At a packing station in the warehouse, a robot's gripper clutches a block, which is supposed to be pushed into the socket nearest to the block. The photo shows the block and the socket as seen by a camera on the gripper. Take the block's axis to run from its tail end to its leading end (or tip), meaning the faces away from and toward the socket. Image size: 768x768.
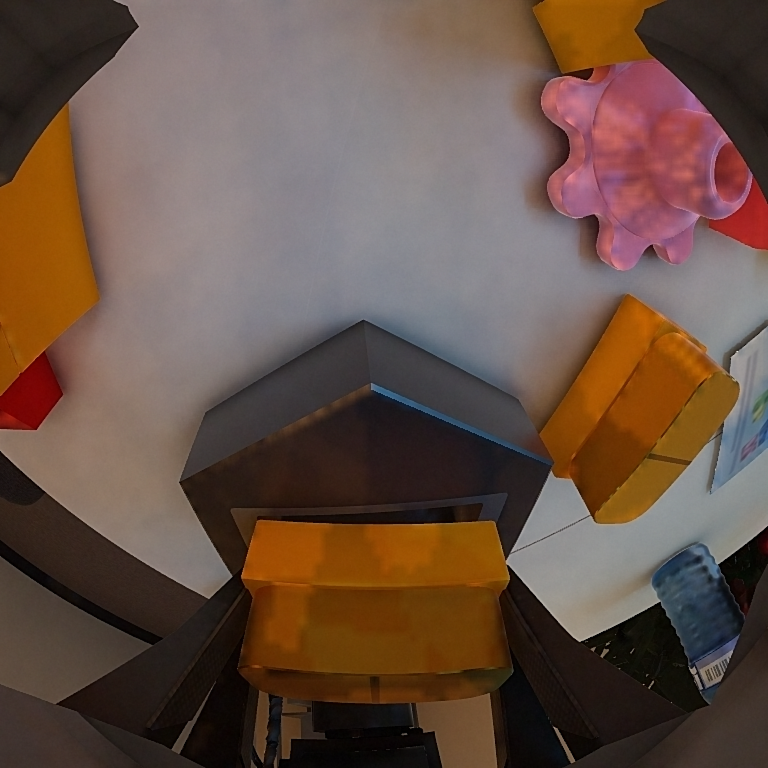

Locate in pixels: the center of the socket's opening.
(371, 542)
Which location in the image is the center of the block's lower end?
(375, 557)
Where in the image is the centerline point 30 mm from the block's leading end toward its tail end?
(375, 655)
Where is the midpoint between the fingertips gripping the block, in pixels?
(375, 581)
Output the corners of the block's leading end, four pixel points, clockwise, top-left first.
(256, 518), (495, 519), (475, 580), (278, 579)
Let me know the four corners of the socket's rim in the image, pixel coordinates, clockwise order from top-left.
(255, 515), (484, 502), (464, 557), (277, 569)
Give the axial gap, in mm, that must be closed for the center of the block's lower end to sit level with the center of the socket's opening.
7.3 mm
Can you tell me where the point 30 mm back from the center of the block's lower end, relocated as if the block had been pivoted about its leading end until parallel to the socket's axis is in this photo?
(386, 658)
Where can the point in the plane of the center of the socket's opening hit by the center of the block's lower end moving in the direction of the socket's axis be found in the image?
(373, 535)
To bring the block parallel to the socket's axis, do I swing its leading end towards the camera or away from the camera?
towards
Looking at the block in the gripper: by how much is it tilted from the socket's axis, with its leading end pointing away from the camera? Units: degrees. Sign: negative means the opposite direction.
+5
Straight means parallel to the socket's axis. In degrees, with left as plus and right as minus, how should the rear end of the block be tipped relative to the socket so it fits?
-5°
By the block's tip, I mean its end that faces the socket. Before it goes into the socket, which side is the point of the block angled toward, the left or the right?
It's angled toward the right.
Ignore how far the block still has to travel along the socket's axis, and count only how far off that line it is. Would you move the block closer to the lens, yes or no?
No
